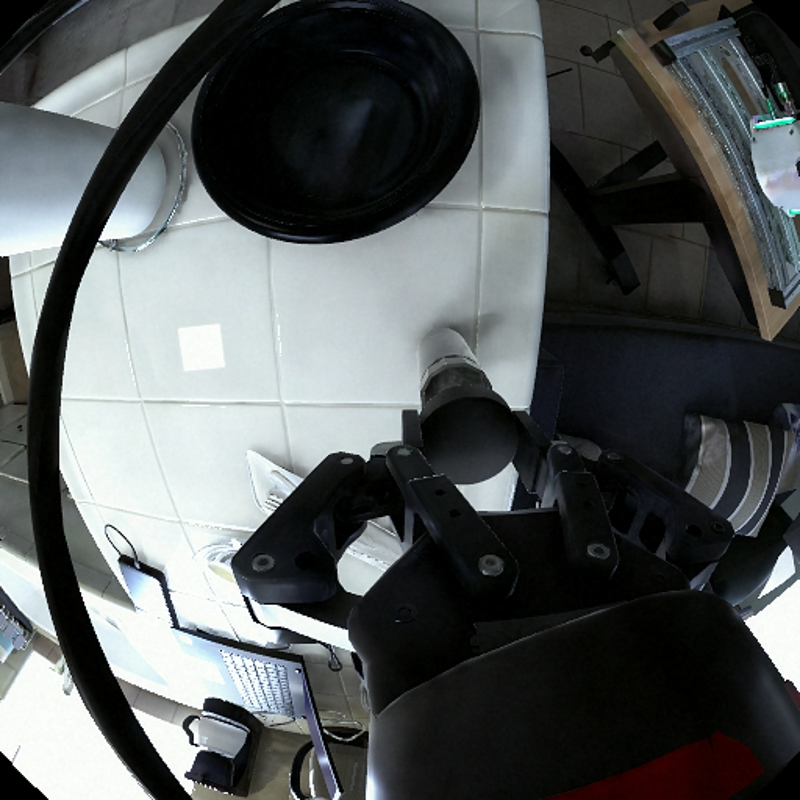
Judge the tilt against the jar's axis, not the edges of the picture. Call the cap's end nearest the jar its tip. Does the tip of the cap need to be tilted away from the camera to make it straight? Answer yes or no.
yes
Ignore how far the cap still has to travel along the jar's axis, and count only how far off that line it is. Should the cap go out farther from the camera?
No
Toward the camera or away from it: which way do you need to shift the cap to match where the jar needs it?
Toward
